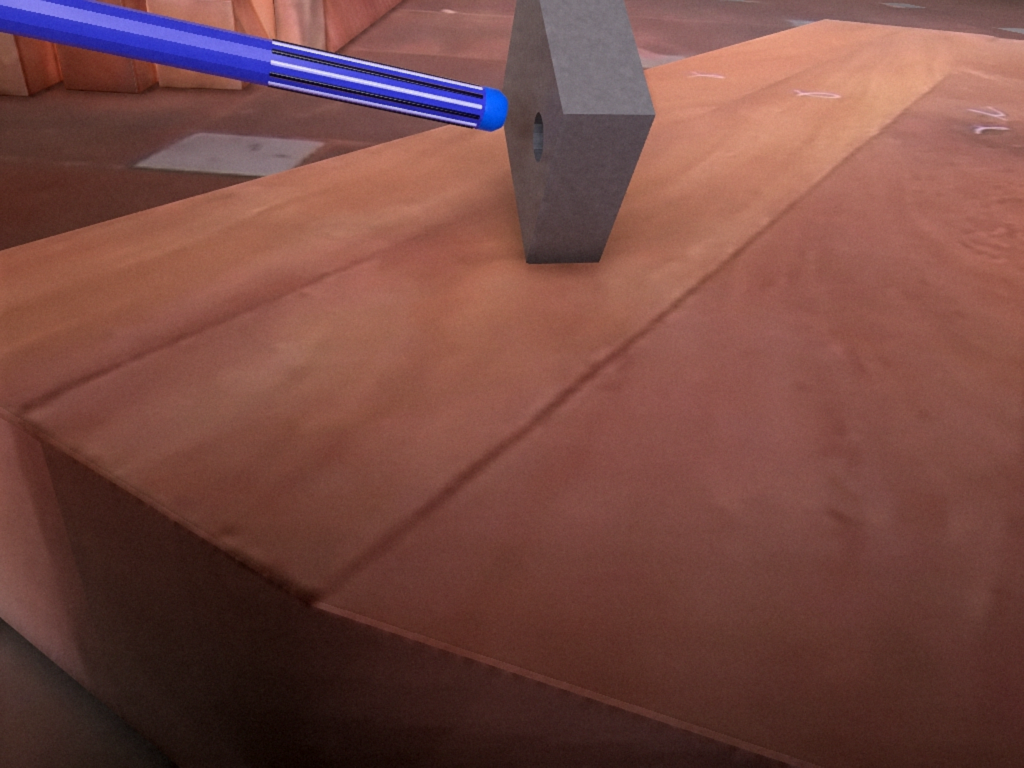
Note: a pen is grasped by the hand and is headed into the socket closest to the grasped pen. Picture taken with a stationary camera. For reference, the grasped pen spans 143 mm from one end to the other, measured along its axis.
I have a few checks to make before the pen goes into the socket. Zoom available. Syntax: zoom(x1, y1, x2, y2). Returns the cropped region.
zoom(320, 0, 600, 280)
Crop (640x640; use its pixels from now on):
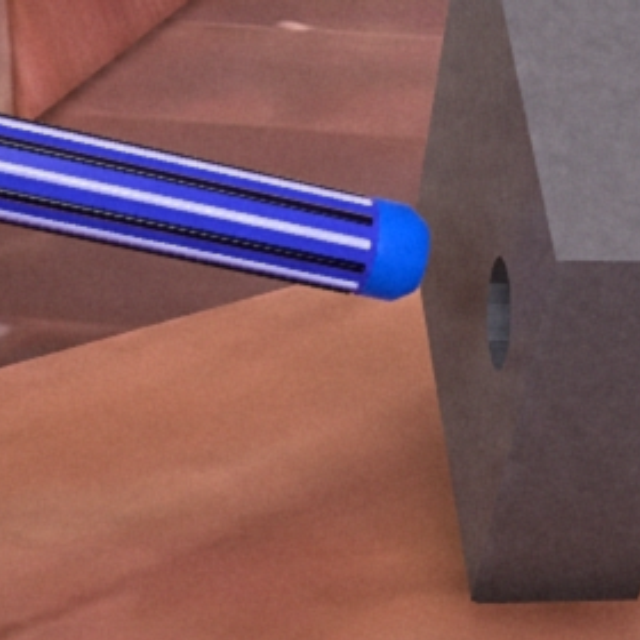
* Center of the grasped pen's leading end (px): (417, 257)
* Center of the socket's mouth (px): (498, 314)
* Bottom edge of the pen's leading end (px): (409, 305)
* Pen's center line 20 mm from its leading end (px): (143, 199)
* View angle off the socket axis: 77.6 deg
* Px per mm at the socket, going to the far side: 2.9
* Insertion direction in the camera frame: [0.98, -0.05, 0.18]
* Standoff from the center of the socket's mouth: 6.4 mm
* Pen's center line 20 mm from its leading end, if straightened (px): (137, 254)
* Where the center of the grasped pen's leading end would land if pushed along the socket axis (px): (504, 258)
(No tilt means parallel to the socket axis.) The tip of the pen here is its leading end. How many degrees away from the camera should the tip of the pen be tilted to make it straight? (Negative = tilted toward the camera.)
-7.1°
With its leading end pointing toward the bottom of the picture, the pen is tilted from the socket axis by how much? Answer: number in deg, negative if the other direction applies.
10.3
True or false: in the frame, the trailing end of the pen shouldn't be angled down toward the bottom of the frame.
False
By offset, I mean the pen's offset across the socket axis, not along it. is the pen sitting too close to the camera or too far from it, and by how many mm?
too close to the camera, 1.5 mm
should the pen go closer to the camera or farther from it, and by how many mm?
farther from the camera, 1.5 mm
